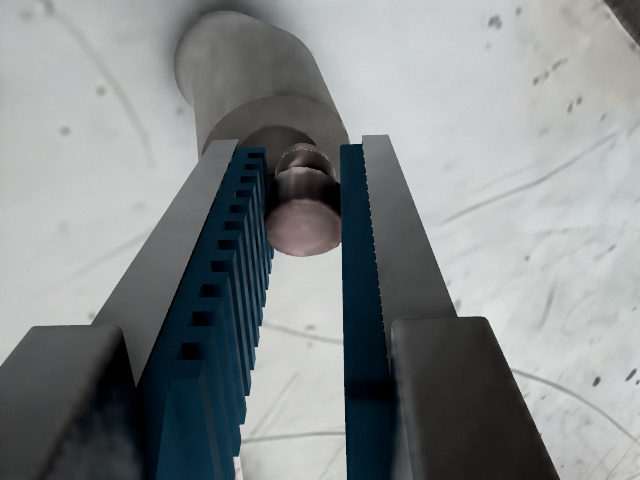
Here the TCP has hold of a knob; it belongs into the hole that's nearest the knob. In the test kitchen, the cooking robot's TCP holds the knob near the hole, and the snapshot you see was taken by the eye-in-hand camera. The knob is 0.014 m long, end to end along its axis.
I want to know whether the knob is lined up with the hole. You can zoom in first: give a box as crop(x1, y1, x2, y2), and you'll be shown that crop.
crop(140, 0, 460, 320)
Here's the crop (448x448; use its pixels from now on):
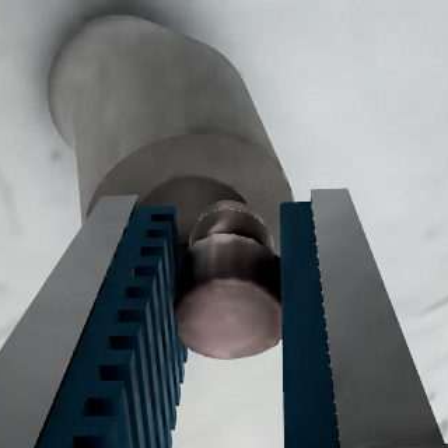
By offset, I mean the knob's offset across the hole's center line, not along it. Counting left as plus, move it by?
4.2 mm
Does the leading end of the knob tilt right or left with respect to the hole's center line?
right
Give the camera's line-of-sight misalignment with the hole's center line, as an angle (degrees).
34
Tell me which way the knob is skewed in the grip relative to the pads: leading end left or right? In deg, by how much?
0°
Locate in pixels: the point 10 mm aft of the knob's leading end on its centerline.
(227, 293)
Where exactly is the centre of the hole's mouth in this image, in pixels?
(191, 230)
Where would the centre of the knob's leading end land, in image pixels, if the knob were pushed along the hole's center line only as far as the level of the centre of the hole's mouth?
(218, 187)
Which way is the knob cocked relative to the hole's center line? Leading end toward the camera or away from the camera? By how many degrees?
4° toward
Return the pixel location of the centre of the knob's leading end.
(230, 226)
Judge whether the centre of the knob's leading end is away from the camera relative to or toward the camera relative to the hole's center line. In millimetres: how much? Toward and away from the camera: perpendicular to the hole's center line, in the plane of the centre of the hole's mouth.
4.5 mm toward
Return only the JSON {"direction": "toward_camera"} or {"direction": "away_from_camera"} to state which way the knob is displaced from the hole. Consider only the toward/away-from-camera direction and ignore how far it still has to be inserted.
{"direction": "toward_camera"}
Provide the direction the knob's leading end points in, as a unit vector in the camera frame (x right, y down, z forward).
[0.01, -0.72, 0.69]
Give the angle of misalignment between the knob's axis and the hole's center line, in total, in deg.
13
